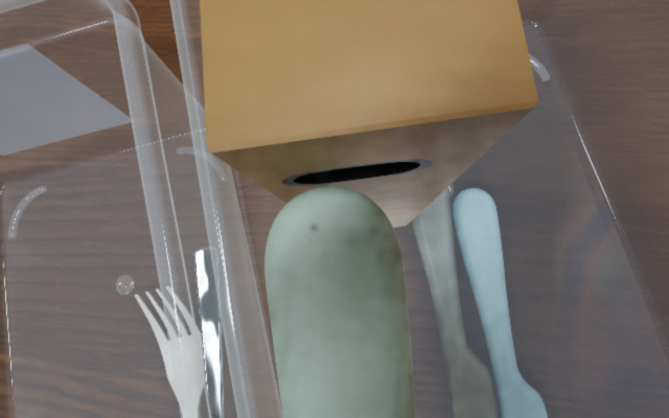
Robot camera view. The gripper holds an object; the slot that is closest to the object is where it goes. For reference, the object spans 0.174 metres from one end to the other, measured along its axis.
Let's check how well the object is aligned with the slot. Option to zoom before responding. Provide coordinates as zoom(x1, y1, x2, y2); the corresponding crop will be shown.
zoom(140, 48, 510, 418)
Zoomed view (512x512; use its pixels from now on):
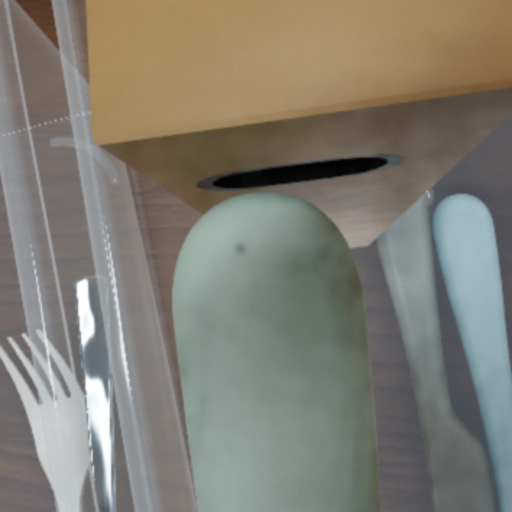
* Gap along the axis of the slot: 3.0 mm
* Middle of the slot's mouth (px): (298, 173)
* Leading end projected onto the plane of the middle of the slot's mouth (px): (251, 169)
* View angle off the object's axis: 77°
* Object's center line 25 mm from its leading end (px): (277, 408)
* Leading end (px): (253, 193)
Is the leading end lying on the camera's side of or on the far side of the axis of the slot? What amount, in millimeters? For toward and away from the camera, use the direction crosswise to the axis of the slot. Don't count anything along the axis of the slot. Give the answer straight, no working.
Camera's side, 4.6 mm
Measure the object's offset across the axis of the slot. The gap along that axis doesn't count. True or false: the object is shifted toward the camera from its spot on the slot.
True
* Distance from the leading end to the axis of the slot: 7.5 mm
